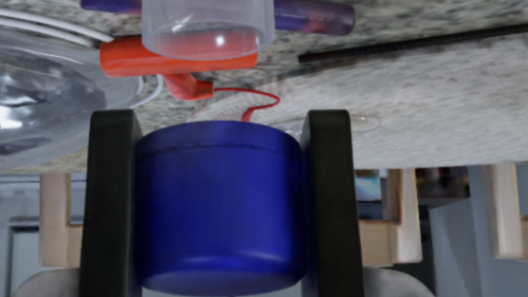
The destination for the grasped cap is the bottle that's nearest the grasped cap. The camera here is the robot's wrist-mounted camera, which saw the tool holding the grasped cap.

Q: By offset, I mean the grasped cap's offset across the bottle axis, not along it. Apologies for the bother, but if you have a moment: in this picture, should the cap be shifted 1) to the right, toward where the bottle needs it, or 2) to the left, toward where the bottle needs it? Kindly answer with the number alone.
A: 2
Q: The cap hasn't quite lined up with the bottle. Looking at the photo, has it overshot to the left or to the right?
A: It has overshot to the right.
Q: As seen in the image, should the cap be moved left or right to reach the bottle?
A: Left
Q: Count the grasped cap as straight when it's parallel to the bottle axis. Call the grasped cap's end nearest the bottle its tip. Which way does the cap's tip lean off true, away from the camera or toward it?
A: Away
